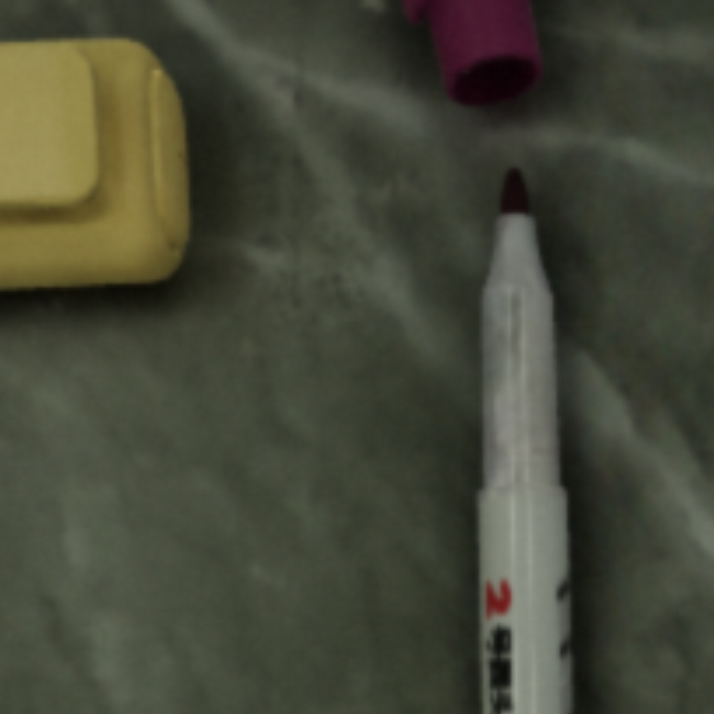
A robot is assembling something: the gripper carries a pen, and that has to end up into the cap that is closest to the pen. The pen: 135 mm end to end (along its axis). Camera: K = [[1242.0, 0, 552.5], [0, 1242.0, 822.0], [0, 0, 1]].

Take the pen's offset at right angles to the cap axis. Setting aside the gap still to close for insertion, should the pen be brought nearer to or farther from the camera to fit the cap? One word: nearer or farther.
nearer
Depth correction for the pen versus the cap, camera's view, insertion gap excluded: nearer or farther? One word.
nearer
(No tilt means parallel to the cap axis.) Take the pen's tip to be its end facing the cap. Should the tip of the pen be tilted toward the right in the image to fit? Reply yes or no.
no
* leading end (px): x=513, y=168
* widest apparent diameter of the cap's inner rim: 87 px
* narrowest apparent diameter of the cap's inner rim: 41 px
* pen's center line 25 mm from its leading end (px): x=519, y=400
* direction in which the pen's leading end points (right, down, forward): [-0.02, -1.00, -0.08]
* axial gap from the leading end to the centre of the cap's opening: 8.4 mm
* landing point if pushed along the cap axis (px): x=496, y=89
